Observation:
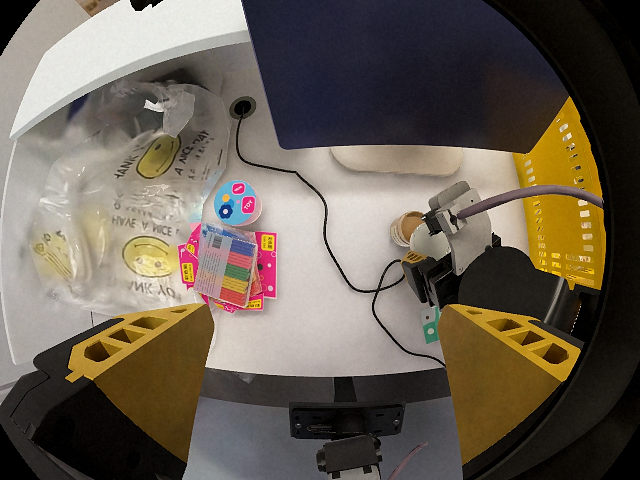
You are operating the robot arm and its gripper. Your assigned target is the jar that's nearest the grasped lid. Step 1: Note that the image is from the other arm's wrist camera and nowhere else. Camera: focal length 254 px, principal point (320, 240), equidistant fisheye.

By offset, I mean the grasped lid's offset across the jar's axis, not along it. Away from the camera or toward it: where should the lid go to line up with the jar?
Toward it
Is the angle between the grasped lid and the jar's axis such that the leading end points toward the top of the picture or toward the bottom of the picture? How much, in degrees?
down, 13.7°
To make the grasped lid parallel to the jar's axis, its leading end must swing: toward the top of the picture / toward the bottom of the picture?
up
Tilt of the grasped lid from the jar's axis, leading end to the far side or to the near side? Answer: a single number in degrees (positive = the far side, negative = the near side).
+5.1
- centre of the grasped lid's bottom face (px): (428, 244)
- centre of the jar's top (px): (416, 227)
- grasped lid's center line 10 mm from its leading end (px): (430, 242)
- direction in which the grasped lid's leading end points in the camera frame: [0.14, 0.27, 0.95]
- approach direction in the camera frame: [0.02, 0.05, 1.00]
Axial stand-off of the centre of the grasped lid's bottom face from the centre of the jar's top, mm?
Can't tell exactly at this size: roughly 6 to 44 mm. A closer look would settle it.
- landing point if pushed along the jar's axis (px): (422, 245)
